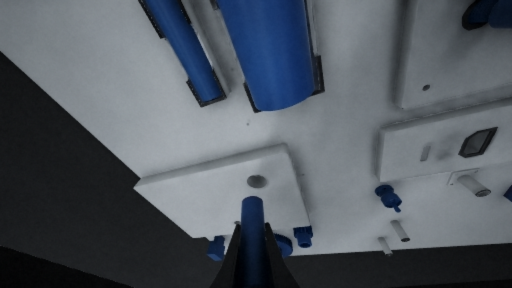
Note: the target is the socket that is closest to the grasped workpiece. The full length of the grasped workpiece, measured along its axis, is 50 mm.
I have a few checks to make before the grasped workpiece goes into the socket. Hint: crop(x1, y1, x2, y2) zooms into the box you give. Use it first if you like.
crop(150, 138, 300, 288)
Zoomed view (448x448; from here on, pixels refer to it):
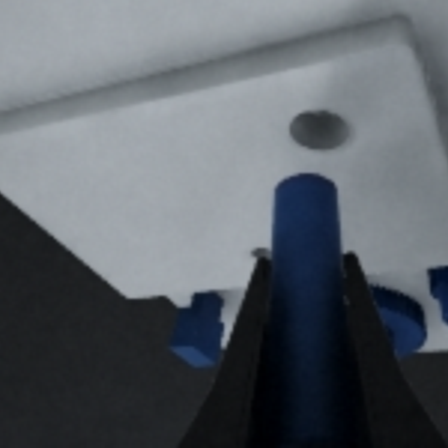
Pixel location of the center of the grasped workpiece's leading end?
(305, 191)
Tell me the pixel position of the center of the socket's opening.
(319, 131)
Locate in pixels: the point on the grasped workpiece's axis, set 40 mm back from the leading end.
(311, 384)
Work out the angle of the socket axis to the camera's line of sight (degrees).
50°
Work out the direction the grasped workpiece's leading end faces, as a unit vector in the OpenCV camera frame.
[-0.04, -0.57, 0.82]
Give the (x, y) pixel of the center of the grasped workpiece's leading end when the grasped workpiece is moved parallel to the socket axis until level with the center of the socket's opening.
(311, 130)
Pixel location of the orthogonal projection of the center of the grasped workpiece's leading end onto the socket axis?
(313, 192)
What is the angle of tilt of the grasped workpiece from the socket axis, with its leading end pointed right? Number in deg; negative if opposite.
-7
